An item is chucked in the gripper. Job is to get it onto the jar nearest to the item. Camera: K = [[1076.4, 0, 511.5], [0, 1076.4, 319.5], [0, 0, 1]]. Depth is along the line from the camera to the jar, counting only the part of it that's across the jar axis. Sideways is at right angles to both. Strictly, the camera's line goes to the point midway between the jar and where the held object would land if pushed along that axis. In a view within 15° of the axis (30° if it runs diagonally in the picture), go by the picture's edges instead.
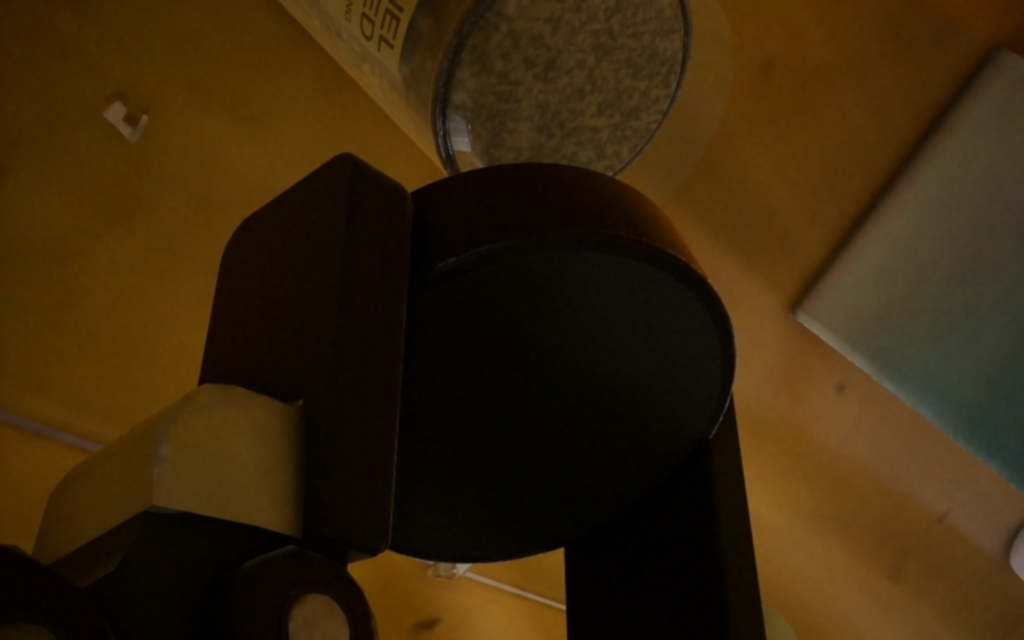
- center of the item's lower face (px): (499, 341)
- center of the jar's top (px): (616, 120)
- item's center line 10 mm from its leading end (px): (523, 404)
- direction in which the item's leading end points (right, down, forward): [-0.26, -0.62, 0.74]
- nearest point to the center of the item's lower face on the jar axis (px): (747, 223)
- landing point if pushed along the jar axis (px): (387, 214)
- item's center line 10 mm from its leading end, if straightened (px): (549, 399)
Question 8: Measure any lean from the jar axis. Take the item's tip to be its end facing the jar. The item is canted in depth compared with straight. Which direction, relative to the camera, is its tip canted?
Away from the camera
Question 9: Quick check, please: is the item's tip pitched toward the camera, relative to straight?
No
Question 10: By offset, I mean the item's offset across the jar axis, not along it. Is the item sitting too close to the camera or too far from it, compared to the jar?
Too close
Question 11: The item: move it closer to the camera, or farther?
Farther
